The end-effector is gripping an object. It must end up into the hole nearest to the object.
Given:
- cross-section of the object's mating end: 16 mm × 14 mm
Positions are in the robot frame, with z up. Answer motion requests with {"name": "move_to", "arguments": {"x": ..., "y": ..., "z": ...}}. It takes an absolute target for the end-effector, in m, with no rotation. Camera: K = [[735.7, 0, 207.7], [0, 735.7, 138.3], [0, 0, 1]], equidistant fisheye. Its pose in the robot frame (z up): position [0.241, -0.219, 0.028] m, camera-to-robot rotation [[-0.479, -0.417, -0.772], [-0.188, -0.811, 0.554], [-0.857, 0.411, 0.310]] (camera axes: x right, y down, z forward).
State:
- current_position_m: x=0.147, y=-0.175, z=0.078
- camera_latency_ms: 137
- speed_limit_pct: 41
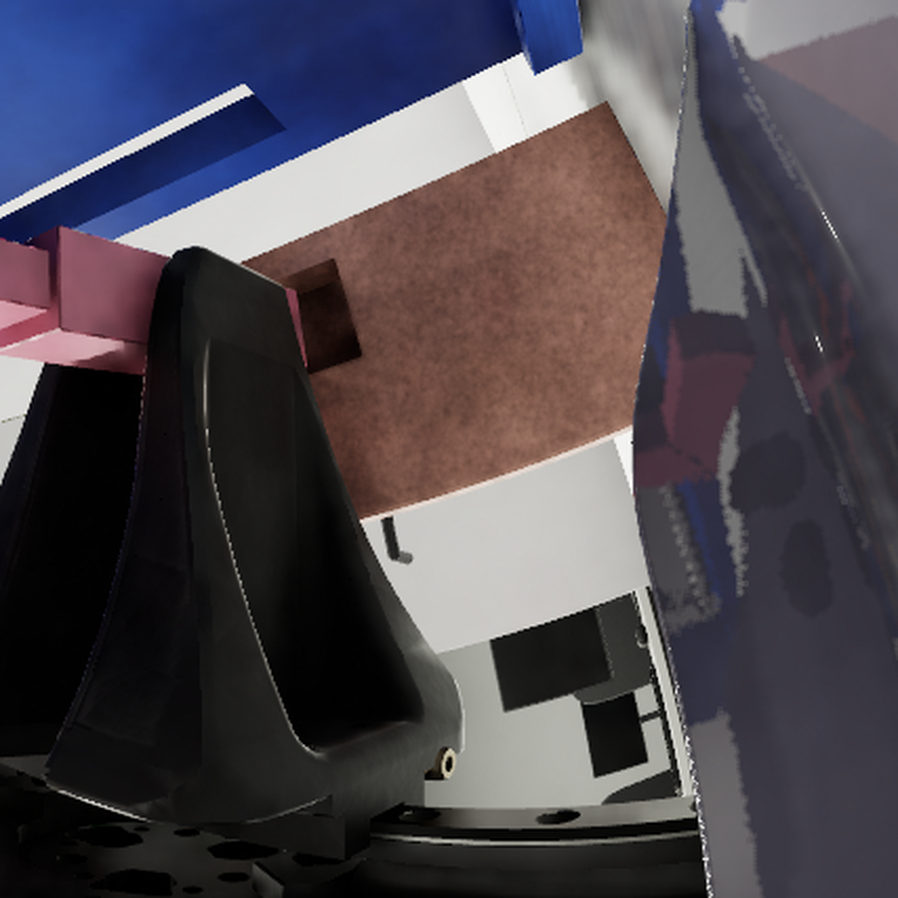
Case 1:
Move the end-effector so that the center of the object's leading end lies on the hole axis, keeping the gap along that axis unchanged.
{"name": "move_to", "arguments": {"x": 0.147, "y": -0.173, "z": 0.074}}
